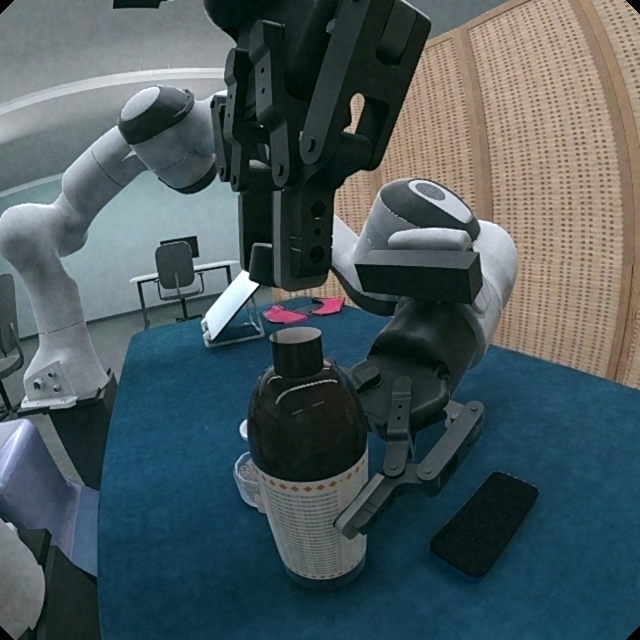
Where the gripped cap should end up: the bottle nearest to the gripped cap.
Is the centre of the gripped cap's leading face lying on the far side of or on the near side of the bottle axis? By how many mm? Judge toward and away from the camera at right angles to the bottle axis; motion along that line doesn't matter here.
near side, 0.3 mm
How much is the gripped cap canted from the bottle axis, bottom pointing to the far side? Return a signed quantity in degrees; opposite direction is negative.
+2
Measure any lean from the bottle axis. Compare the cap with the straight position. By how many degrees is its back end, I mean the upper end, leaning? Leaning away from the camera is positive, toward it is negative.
-2°
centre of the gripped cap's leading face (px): [279, 282]
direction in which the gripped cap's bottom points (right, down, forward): [-0.17, 0.95, 0.27]
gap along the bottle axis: 24.7 mm
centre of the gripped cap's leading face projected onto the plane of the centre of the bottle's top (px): [285, 335]
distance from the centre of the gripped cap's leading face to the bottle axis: 4.4 mm
